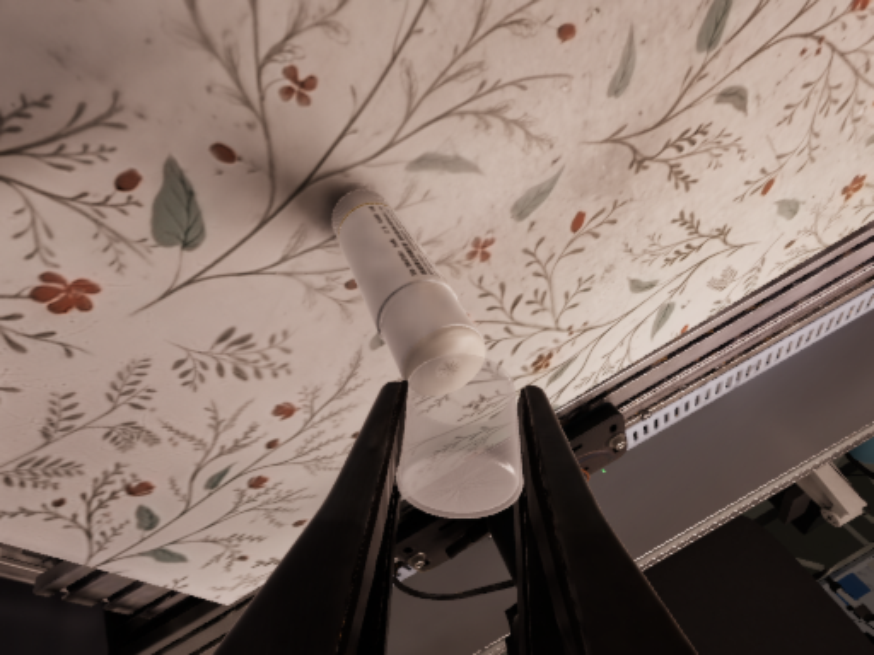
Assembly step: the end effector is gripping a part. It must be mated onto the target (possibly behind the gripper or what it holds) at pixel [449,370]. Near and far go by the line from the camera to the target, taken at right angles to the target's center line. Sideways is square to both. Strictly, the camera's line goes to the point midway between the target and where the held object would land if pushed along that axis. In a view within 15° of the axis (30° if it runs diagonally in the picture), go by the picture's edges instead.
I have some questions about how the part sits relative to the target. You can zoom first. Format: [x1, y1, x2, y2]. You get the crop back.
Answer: [380, 290, 630, 540]
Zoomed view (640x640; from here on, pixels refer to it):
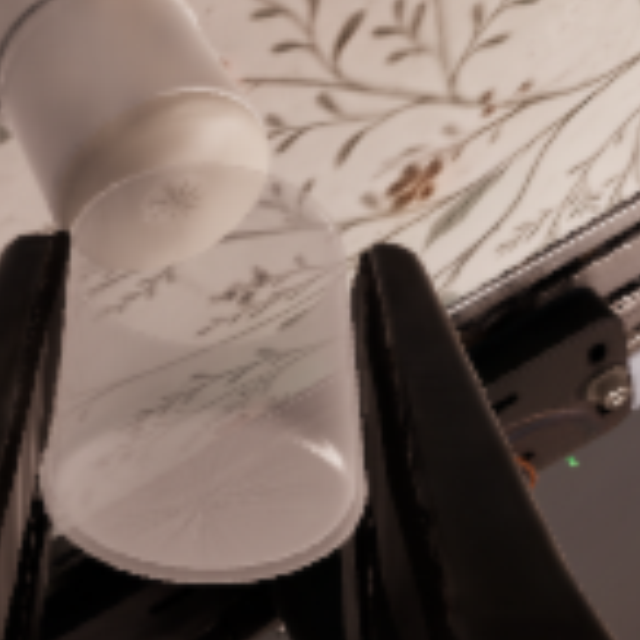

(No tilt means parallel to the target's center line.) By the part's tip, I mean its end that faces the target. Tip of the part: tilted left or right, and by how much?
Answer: Right by 22°

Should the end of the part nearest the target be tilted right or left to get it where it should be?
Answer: left

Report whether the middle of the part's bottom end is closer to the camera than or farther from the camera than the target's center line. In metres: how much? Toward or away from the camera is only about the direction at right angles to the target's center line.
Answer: farther, 0.0001 m
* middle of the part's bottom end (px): (204, 261)
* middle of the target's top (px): (177, 204)
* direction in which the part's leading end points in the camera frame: [0.05, -0.64, 0.77]
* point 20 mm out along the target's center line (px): (265, 357)
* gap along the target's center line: 0.0077 m
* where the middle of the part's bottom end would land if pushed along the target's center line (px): (173, 207)
